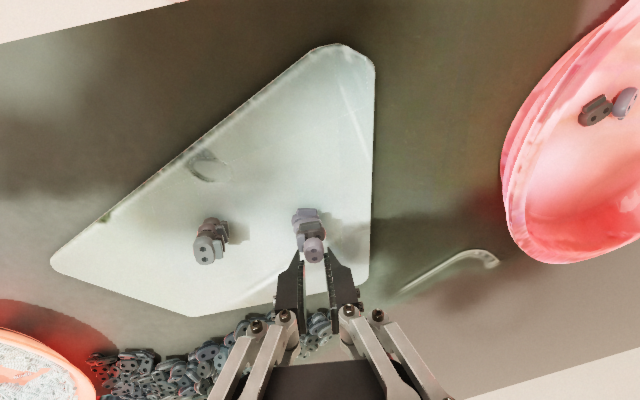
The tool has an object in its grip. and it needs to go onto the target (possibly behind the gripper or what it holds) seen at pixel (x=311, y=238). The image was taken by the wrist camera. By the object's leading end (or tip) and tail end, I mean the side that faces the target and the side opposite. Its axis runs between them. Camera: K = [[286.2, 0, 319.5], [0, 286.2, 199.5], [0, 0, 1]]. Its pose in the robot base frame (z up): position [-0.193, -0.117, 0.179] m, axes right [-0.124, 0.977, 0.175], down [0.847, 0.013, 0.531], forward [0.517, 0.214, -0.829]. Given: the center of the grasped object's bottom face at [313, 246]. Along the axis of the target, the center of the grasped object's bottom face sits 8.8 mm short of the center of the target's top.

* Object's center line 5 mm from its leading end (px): [313, 252]
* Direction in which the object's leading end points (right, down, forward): [-0.08, -0.66, 0.74]
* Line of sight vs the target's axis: 41 degrees
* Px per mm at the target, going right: 1.4
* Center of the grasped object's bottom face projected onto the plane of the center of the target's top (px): [311, 238]
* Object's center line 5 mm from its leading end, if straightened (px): [314, 251]
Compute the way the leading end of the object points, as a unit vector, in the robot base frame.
[-0.17, 0.08, -0.98]
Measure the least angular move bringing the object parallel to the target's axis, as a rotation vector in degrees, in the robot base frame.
[-4, -10, 0]
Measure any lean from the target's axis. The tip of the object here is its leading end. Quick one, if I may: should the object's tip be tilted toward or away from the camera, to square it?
Away
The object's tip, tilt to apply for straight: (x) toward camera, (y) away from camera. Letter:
y
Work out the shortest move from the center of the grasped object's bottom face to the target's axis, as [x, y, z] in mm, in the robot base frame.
[-0.1, 0.2, 0.0]
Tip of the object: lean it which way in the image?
Left
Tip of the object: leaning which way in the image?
Right
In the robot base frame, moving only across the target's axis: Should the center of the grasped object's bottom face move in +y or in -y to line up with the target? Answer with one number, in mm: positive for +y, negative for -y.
0
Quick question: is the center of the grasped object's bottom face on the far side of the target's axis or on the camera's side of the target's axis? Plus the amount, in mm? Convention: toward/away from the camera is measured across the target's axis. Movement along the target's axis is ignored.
0 mm
